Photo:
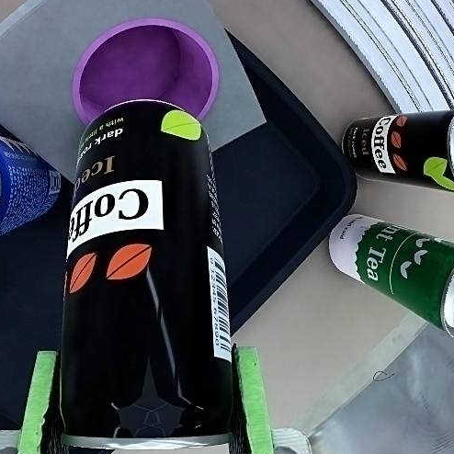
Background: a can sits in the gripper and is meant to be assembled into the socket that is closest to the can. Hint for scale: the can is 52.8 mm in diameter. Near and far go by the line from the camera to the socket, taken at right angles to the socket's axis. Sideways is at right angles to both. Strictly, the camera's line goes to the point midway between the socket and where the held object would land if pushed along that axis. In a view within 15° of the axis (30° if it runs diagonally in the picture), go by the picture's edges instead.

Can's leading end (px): (144, 140)
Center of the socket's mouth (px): (148, 87)
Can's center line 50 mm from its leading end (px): (145, 241)
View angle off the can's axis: 45°
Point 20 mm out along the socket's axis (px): (163, 105)
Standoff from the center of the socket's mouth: 8.6 mm
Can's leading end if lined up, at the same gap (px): (154, 94)
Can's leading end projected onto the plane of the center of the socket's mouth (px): (139, 131)
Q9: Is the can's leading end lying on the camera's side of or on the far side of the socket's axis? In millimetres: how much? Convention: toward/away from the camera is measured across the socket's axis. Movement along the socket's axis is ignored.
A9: Far side, 16.6 mm
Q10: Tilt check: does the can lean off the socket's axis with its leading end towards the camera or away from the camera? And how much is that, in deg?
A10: Towards, 7°
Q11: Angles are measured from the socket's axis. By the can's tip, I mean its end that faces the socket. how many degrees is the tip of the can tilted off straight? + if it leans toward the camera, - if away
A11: +7°
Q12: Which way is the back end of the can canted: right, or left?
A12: It's canted left.
